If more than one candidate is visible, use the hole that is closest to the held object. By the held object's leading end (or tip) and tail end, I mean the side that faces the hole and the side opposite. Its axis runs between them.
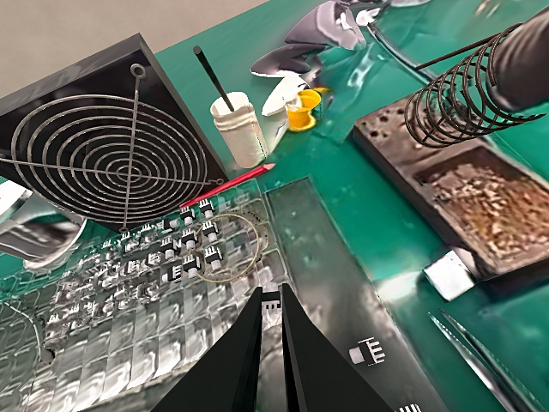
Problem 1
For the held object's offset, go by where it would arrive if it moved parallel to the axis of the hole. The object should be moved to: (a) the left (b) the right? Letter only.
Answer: a

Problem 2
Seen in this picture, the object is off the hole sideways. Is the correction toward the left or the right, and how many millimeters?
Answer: Toward the left, 2 mm

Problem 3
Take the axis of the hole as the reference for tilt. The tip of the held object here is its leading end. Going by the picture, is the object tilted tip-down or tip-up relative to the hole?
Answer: tip-down

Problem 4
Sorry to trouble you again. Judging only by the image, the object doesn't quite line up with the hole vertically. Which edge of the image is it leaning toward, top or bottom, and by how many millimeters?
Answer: Bottom, 6 mm

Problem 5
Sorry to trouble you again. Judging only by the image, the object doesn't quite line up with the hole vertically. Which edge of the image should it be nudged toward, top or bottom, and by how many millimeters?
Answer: Top, 6 mm

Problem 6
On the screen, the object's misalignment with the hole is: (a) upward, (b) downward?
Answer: (b) downward
